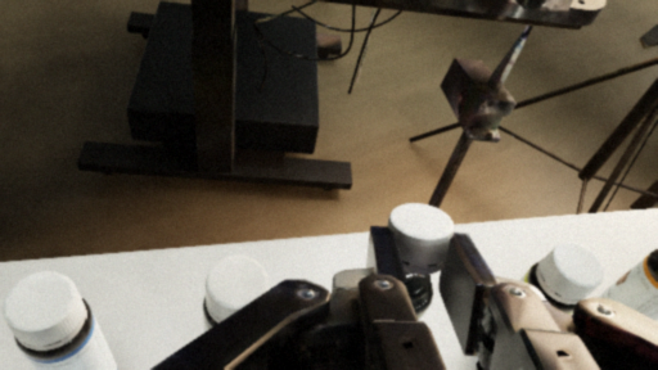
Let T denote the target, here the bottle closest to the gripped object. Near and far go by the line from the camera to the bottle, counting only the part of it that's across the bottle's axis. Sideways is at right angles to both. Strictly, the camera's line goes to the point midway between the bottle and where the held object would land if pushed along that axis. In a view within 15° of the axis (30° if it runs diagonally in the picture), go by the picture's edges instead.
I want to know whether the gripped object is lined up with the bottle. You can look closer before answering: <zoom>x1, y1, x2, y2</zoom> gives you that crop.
<zoom>340, 200, 480, 340</zoom>
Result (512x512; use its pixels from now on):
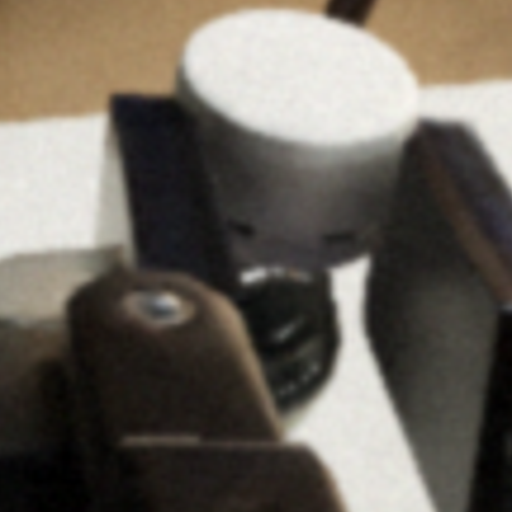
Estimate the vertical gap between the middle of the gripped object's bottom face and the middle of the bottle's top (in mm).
24 mm
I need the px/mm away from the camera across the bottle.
8.1
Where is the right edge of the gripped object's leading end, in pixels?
[389, 234]
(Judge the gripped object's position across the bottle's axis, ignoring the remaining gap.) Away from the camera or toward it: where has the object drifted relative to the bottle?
Toward it
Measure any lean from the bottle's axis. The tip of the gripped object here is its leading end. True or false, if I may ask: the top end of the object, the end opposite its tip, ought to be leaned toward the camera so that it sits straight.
True
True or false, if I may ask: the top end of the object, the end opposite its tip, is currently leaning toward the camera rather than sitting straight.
False
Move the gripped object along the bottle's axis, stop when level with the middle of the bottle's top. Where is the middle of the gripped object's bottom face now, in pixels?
[206, 319]
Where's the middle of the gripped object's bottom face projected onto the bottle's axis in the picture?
[330, 151]
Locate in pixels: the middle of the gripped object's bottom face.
[274, 195]
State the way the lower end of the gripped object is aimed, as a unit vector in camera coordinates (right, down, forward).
[-0.07, 0.85, 0.52]
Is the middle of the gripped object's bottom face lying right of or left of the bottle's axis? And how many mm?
Left, 2 mm
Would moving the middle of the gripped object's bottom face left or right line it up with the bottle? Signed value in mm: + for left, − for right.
-2
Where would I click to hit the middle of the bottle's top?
[257, 277]
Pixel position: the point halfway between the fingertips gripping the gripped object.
[275, 207]
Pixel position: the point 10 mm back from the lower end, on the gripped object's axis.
[292, 106]
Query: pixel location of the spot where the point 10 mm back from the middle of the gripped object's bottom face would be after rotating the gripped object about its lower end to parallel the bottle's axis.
[307, 136]
